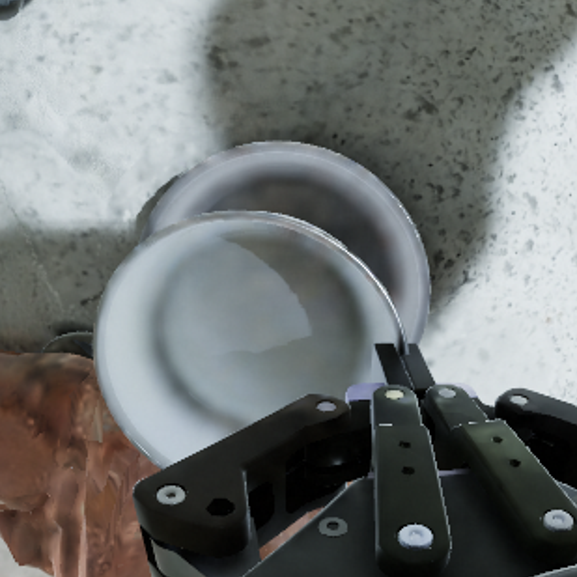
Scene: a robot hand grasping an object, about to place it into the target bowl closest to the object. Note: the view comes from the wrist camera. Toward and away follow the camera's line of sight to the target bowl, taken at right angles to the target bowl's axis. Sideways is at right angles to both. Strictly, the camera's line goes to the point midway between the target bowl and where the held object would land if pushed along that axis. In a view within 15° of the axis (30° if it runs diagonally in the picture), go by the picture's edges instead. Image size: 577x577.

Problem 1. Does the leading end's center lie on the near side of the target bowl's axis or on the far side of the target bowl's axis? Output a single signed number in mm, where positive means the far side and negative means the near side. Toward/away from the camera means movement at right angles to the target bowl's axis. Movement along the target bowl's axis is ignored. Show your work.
Leading end at [260, 331], target bowl at [276, 297]
Gap along the axis ≈ 12.9 mm
Pushed straight in, it lands at [264, 321]
Its miss has a component of 26.6 px to the far side
Scale that way ≈ 2.17 px/mm
Offset = 26.6 / 2.17 = 12.3 mm
So: 12.3
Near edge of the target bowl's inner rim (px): [332, 159]
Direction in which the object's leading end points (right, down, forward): [0.03, -0.20, 0.98]
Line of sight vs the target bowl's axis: 17°
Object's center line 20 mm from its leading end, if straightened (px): [253, 349]
